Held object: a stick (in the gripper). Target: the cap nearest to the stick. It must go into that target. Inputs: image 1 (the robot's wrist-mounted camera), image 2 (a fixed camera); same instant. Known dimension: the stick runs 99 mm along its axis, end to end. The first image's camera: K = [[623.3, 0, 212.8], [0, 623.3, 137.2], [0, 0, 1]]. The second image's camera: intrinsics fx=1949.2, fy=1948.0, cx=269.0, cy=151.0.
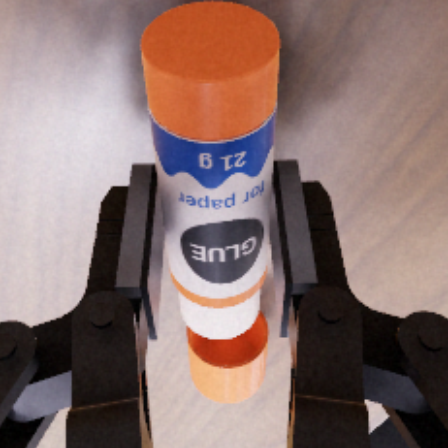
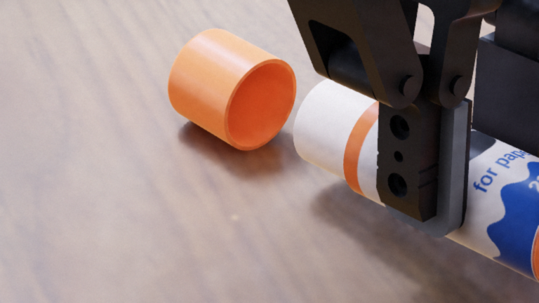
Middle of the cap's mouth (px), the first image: [227, 330]
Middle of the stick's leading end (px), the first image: [219, 302]
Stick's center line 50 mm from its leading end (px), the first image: [215, 197]
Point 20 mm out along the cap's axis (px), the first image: [227, 295]
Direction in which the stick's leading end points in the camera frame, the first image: [0.03, 0.72, 0.69]
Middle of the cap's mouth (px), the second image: [261, 105]
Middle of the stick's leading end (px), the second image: [324, 119]
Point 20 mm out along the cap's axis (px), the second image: [311, 133]
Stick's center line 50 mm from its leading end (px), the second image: [464, 184]
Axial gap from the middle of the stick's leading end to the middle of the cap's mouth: 22 mm
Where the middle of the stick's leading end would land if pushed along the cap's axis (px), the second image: [268, 88]
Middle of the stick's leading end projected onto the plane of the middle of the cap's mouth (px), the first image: [220, 342]
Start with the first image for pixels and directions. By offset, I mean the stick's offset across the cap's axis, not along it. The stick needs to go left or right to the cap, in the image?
Right
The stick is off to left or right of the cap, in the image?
Left
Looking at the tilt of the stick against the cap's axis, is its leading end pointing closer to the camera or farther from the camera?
Farther
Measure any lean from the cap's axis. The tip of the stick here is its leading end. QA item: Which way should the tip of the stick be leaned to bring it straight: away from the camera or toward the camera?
The tip should be leaned 3° toward the camera.
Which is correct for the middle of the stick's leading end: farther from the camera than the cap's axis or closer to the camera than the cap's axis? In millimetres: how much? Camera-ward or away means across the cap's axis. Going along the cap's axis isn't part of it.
Closer, 5 mm
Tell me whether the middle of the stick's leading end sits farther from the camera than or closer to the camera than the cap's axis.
Closer
